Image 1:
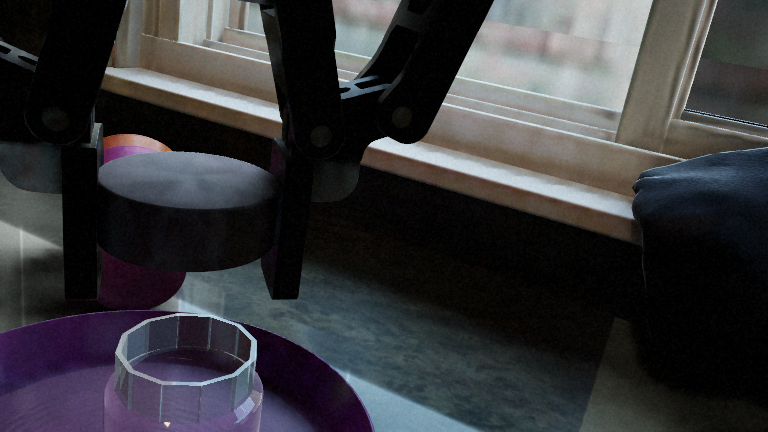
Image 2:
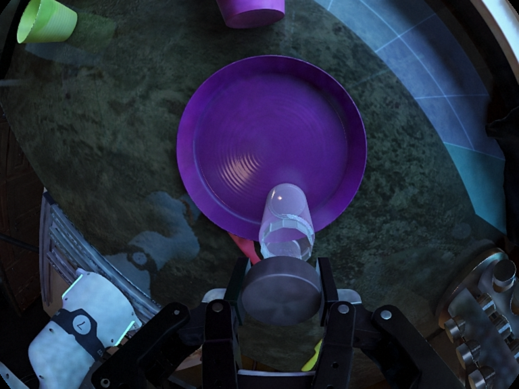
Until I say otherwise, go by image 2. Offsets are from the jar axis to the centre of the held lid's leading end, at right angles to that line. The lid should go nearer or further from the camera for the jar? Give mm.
Nearer, 2.5 mm.

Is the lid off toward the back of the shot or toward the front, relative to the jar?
Toward the back

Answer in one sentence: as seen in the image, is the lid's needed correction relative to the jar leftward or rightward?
Its needed correction is rightward.
